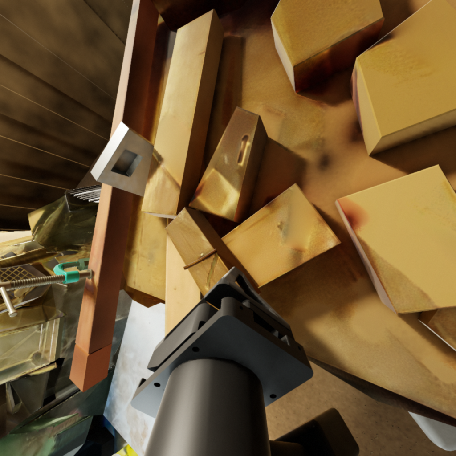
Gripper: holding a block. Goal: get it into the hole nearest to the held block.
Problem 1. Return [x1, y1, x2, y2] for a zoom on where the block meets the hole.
[60, 90, 280, 310]
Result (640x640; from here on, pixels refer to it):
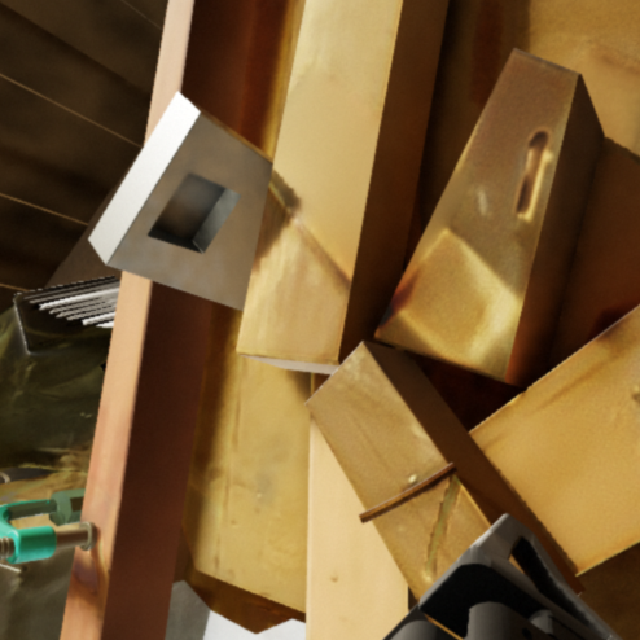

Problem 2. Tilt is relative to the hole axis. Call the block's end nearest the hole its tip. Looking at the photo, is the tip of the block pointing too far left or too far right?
It's pointing too far right.

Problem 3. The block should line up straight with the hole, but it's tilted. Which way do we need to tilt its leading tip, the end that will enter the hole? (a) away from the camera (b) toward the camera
b

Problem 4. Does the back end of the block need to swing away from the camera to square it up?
Yes

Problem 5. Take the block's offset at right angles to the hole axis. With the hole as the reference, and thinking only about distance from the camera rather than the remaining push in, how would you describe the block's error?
Further from the camera than the target

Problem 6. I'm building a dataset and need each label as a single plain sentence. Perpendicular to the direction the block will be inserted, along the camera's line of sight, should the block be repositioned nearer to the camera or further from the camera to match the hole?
It should be repositioned nearer to the camera.

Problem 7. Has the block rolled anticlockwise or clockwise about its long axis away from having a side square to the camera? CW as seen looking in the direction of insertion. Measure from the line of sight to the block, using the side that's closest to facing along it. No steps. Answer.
anticlockwise
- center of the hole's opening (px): [196, 214]
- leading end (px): [357, 377]
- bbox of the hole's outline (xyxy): [147, 171, 241, 253]
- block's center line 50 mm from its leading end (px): [406, 455]
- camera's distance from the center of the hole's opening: 35.4 cm
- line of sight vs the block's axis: 54°
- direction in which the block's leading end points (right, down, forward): [-0.55, -0.72, 0.42]
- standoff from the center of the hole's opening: 152.2 mm
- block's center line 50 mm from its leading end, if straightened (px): [419, 446]
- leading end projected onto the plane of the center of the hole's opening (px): [216, 219]
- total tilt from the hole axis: 8°
